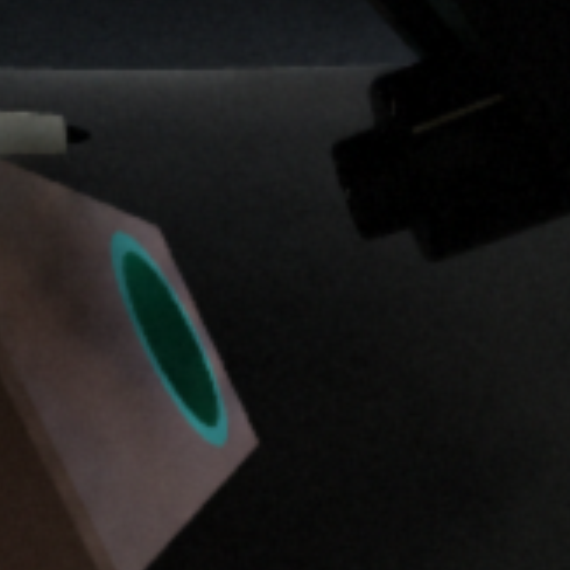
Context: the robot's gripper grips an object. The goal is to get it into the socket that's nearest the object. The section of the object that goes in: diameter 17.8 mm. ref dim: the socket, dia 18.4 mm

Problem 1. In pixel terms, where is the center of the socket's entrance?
(174, 340)

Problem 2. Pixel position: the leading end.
(346, 195)

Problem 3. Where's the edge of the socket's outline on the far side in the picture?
(190, 329)

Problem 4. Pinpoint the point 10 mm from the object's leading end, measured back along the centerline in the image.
(445, 159)

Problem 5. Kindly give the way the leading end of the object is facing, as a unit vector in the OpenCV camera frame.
[-0.94, 0.34, -0.02]

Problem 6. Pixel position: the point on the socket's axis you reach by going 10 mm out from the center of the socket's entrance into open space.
(268, 298)

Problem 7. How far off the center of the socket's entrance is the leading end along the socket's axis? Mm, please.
20.8 mm

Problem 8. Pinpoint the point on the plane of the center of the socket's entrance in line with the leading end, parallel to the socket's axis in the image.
(146, 284)

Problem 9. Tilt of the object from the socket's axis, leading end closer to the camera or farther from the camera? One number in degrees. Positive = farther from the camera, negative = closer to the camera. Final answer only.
-1
